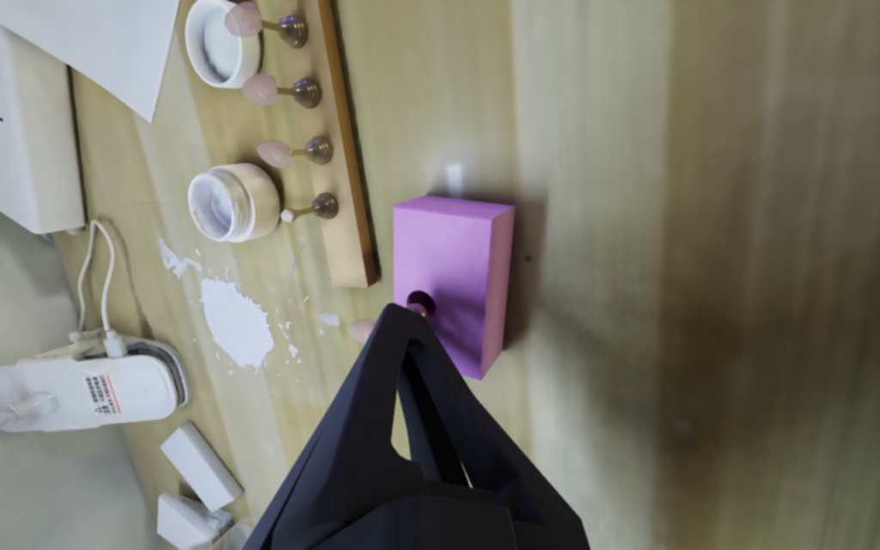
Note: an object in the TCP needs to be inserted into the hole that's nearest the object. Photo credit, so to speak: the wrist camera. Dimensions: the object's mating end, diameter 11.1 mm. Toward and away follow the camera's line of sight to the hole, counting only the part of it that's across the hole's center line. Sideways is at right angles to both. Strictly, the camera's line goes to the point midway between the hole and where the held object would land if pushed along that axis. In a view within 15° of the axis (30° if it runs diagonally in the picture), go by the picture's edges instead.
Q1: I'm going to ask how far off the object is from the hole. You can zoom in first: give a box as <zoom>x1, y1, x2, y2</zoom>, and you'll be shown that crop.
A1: <zoom>350, 270, 470, 390</zoom>
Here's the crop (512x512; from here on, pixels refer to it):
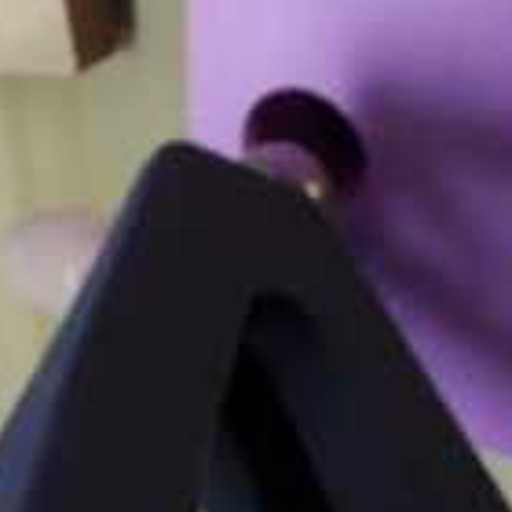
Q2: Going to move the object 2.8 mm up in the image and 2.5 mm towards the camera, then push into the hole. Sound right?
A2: Not yet. Swing the object's rear end 14° down in the image, pivoting on its leading end. Then make that move, and slide it straight in.
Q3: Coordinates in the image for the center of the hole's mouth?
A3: (302, 154)
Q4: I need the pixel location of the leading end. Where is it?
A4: (288, 207)
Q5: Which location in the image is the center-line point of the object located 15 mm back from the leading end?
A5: (168, 243)
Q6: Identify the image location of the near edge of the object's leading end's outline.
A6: (331, 174)
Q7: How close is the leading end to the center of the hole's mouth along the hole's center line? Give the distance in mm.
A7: 2.8 mm
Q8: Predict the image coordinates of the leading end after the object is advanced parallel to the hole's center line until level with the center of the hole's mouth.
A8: (304, 194)
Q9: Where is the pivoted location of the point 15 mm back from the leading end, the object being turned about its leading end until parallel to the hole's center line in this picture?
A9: (194, 282)
